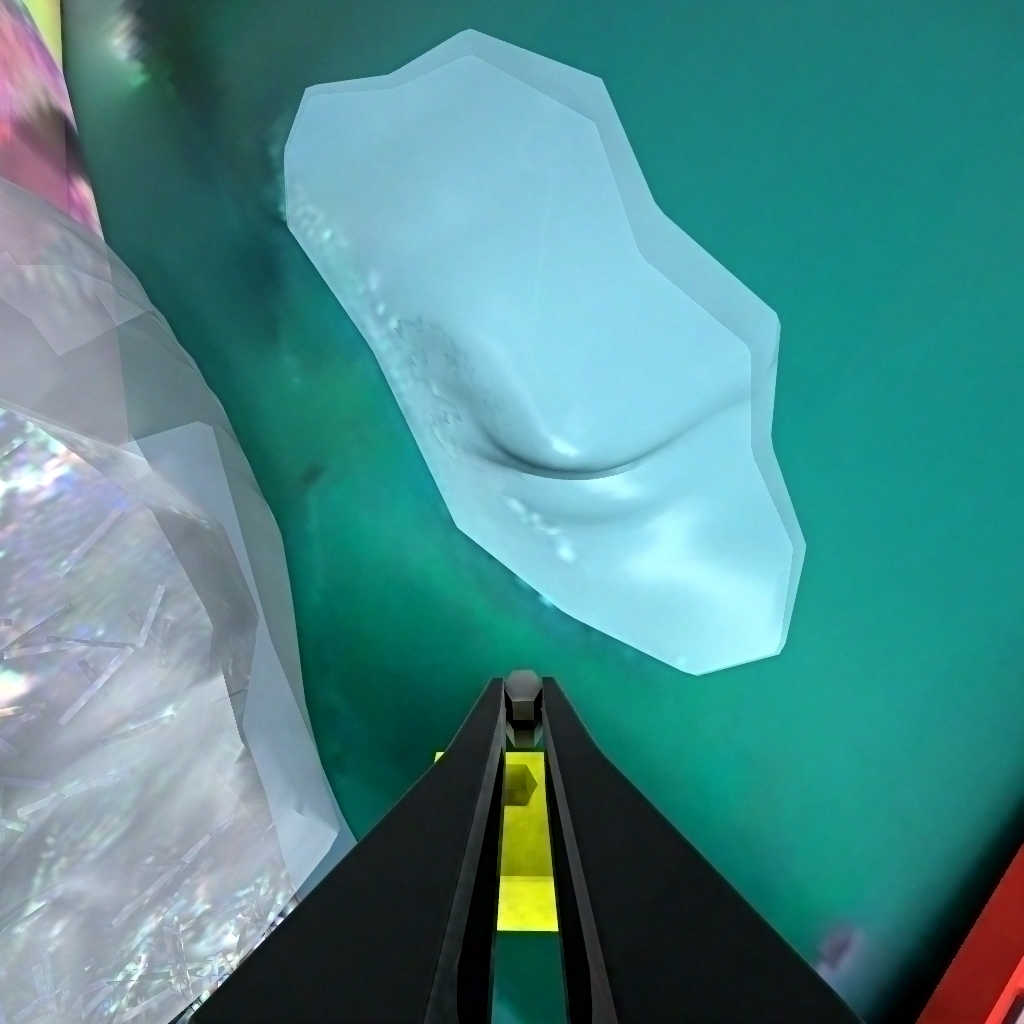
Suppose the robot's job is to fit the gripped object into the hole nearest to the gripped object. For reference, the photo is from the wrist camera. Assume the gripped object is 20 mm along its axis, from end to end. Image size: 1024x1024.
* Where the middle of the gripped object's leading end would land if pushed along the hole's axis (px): (525, 785)
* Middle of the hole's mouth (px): (514, 784)
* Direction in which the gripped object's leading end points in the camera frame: [0.04, 0.86, 0.51]
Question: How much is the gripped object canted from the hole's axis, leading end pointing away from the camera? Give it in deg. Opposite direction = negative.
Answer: 5
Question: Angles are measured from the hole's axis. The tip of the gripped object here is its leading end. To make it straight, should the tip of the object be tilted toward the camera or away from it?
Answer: The tip should be tilted 5° toward the camera.
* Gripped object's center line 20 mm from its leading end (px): (522, 683)
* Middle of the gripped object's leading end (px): (524, 732)
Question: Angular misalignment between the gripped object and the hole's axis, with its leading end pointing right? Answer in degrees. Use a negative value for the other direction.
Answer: 1
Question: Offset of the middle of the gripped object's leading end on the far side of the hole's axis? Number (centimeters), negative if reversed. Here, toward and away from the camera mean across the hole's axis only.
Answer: -0.05
